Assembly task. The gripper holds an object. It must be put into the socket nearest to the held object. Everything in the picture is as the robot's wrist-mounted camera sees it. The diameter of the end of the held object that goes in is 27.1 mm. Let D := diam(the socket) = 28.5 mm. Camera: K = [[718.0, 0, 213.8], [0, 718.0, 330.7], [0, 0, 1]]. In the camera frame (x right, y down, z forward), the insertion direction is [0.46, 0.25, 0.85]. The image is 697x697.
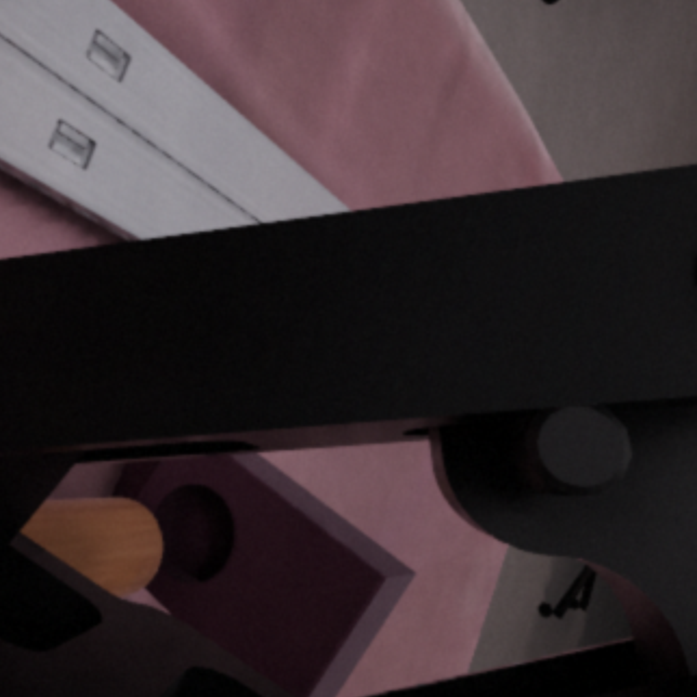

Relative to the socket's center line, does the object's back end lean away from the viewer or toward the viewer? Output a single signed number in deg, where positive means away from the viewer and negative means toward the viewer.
-12

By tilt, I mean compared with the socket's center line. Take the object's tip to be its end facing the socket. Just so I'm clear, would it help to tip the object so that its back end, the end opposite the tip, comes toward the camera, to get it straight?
No

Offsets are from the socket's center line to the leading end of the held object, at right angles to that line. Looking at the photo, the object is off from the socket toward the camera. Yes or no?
No

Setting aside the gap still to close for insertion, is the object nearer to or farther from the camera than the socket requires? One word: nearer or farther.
farther

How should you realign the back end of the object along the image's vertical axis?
Tilt it up

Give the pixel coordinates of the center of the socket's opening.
(191, 532)

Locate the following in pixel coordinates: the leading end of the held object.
(120, 545)

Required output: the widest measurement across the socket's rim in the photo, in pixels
100 px

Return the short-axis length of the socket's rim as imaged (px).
83 px

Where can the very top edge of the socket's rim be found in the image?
(192, 484)

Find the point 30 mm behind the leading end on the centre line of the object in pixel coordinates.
(72, 553)

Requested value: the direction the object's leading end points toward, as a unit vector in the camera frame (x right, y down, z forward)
[0.27, 0.22, 0.94]

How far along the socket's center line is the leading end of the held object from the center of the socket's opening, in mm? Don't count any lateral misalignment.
15.8 mm

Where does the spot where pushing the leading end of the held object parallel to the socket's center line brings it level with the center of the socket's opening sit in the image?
(149, 545)

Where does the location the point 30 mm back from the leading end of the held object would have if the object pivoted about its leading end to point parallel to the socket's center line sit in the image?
(51, 545)

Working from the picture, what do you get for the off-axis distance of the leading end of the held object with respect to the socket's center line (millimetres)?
14.9 mm
